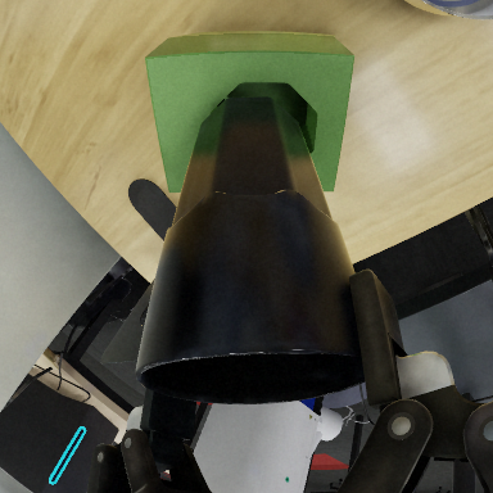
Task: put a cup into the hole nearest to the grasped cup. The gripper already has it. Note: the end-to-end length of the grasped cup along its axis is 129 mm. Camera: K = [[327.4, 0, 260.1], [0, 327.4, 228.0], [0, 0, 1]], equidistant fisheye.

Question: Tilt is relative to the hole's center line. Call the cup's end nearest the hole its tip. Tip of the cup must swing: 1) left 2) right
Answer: 2

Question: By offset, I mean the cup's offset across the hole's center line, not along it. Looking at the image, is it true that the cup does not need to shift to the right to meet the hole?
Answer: No

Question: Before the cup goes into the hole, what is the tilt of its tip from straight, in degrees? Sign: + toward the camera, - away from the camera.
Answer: +7°

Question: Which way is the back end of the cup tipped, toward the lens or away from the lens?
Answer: Away from the lens

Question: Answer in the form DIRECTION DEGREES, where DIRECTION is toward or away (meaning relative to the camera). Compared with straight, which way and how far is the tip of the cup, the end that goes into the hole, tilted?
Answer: toward 7
